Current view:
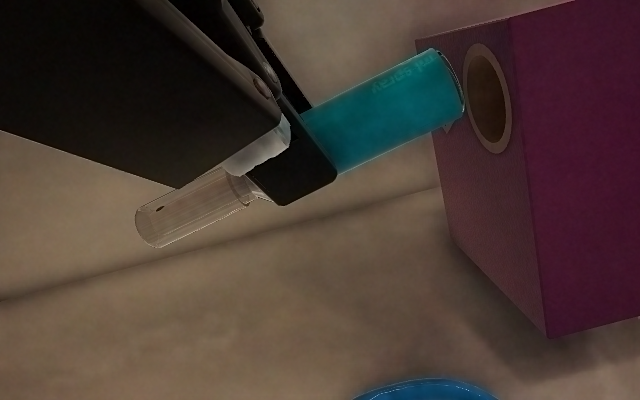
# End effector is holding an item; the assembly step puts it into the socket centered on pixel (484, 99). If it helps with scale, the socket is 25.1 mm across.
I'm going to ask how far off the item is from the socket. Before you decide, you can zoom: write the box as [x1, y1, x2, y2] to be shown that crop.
[280, 0, 590, 310]
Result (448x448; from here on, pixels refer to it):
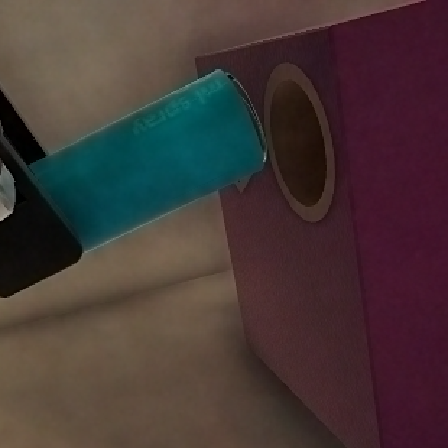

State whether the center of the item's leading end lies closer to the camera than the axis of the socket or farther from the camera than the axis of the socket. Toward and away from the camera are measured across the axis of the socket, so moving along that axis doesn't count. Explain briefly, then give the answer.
Leading end at (248, 116), socket at (296, 144)
Gap along the axis ≈ 3.3 mm
Pushed straight in, it lands at (262, 112)
Its miss has a component of 26.0 px farther from the camera
Scale that way ≈ 1.83 px/mm
Offset = 26.0 / 1.83 = 14.2 mm
=> farther

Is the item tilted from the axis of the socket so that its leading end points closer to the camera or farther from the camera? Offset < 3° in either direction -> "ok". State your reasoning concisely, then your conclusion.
If it were straight, the item would be seen about 71° from end-on
It's seen about 79° from end-on
Its back end leans 79 - 71 = 8° farther from the camera, so its leading end points closer to the camera
=> closer

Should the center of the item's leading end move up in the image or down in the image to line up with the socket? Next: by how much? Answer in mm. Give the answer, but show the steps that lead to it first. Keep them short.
Leading end at (248, 116), socket at (296, 144)
Gap along the axis ≈ 3.3 mm
Pushed straight in, it lands at (262, 112)
Its miss has a component of 39.6 px up in the image
Scale that way ≈ 4.91 px/mm
Offset = 39.6 / 4.91 = 8.1 mm
=> 8.1 mm down

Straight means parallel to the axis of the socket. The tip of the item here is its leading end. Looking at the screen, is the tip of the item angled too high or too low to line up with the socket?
Too high

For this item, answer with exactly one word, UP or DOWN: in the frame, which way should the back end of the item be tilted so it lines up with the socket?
UP

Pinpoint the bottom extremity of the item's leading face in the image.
(268, 162)

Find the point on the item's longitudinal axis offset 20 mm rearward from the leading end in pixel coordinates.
(163, 157)

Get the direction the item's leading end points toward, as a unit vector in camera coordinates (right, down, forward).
[0.89, -0.42, -0.16]

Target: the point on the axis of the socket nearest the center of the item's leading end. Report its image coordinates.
(279, 148)
